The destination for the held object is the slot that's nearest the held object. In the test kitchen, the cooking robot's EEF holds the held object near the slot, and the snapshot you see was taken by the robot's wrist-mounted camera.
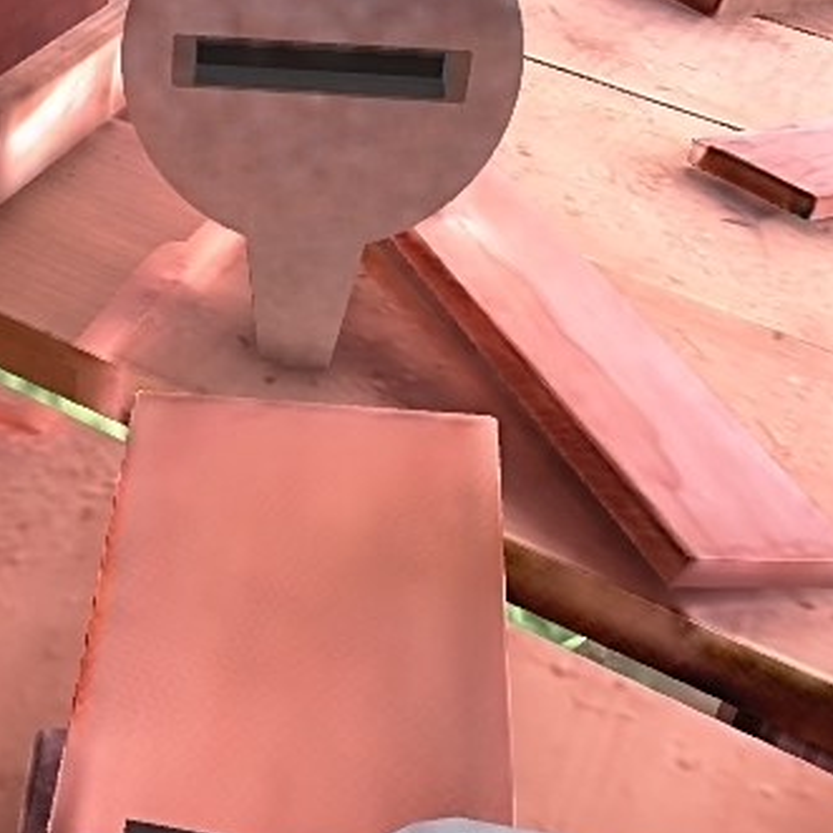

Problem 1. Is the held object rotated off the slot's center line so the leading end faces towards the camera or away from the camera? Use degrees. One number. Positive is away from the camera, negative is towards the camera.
-5.0

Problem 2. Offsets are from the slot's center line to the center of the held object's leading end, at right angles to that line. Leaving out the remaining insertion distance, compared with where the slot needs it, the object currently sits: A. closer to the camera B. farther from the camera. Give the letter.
B

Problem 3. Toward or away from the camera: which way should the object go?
Toward the camera

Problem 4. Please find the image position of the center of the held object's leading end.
[313, 423]

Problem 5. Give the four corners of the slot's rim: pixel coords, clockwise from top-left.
[193, 38], [451, 53], [445, 99], [191, 84]

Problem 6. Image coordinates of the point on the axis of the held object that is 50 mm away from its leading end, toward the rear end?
[305, 608]

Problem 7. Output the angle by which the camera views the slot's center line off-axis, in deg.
20.0°

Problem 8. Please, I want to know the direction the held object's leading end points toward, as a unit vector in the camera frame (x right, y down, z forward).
[0.10, -0.65, 0.75]

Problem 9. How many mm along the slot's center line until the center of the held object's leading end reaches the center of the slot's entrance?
162.6 mm

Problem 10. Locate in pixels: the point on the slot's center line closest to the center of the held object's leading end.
[313, 378]

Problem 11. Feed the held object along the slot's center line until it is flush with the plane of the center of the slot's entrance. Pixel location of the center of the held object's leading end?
[319, 104]

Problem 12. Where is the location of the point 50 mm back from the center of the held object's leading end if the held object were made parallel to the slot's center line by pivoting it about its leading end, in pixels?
[310, 588]
